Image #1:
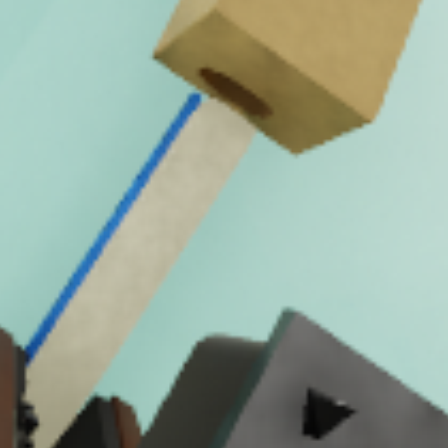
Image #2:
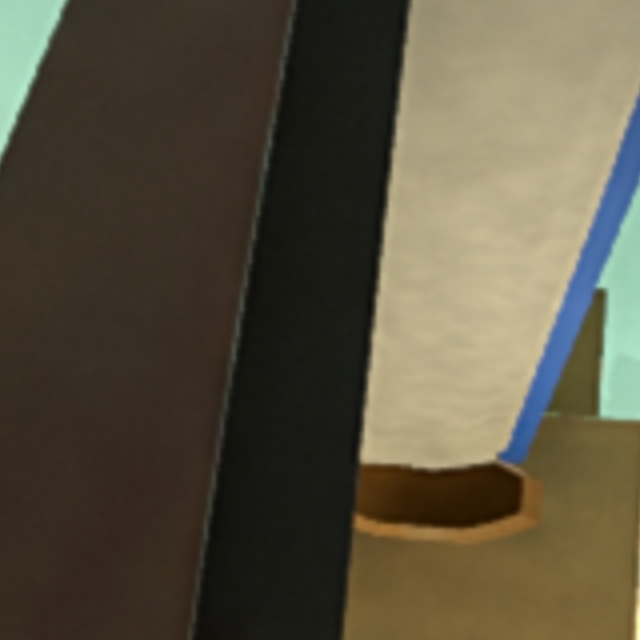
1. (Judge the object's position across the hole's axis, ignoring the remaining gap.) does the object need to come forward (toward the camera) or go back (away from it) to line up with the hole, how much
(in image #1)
forward, 3 mm

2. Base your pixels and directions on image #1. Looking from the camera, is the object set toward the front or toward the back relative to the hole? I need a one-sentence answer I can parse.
It is set toward the back.

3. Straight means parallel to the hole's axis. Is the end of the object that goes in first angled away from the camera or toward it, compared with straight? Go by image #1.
toward

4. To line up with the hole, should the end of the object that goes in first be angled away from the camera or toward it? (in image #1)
away

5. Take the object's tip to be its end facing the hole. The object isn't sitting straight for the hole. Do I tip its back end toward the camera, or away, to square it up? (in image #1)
Toward

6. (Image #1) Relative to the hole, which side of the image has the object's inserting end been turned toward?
Right

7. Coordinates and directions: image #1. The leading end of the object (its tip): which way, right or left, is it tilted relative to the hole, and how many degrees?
Right, 8°
